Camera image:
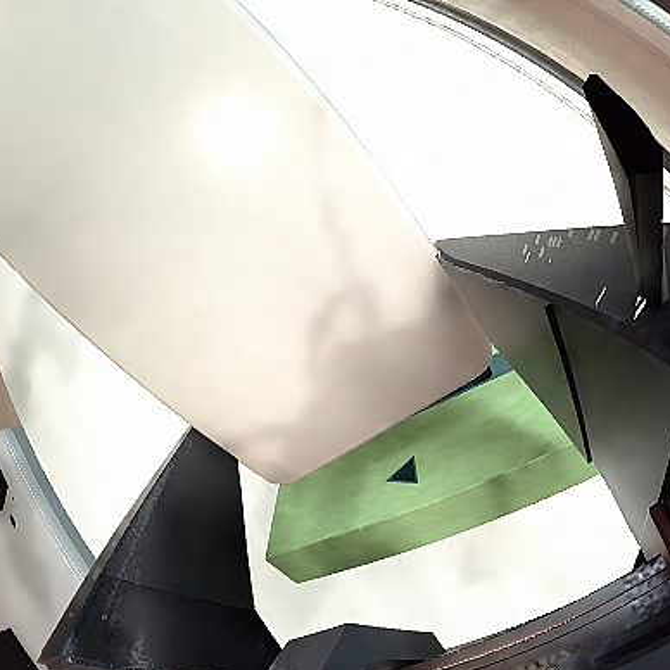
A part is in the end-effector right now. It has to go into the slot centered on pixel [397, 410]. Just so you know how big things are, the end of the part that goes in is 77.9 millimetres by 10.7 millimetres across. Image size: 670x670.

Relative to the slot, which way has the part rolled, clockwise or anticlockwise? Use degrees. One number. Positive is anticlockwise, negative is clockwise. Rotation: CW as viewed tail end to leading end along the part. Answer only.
2
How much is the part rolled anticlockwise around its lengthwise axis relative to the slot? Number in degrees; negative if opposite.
2
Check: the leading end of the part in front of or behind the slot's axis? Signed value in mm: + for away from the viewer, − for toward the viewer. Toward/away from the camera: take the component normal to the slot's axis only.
-34.9
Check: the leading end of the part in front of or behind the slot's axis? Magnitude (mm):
34.9 mm in front
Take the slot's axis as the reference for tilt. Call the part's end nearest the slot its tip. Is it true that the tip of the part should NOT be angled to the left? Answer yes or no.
no
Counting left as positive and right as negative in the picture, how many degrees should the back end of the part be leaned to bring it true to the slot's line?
-8°
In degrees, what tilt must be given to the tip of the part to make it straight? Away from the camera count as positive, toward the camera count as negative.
-5°
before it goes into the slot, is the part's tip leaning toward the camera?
no
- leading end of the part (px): [380, 424]
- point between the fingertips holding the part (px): [314, 343]
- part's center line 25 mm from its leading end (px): [325, 368]
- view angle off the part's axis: 52°
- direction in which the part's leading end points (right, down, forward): [0.57, 0.58, 0.58]
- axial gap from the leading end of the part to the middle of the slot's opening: 21.8 mm
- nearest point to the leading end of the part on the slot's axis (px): [370, 367]
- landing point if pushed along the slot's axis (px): [411, 470]
